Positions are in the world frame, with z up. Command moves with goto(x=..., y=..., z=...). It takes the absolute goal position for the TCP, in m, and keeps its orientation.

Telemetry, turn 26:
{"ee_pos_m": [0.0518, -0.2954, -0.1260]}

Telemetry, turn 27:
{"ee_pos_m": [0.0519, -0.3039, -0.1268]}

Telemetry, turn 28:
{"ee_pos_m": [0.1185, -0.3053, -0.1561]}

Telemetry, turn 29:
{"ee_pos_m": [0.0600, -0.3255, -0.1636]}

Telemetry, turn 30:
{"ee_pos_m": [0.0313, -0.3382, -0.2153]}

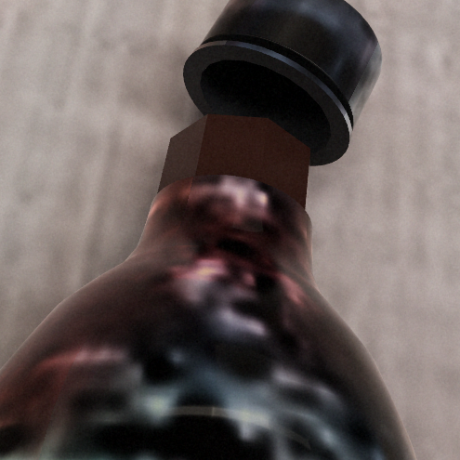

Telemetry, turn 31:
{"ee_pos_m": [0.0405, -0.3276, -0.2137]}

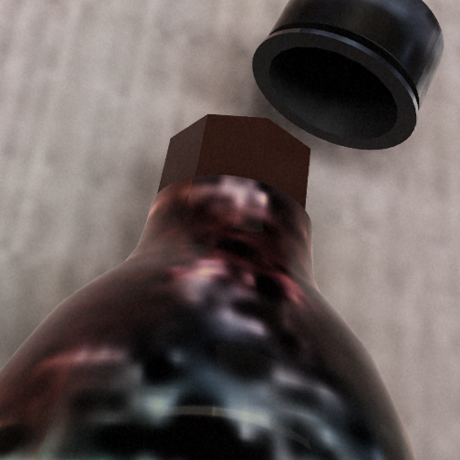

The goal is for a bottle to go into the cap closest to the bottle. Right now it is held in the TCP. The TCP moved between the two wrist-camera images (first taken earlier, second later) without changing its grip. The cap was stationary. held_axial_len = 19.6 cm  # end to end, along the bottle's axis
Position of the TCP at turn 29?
[0.0600, -0.3255, -0.1636]
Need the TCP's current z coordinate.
-0.2137
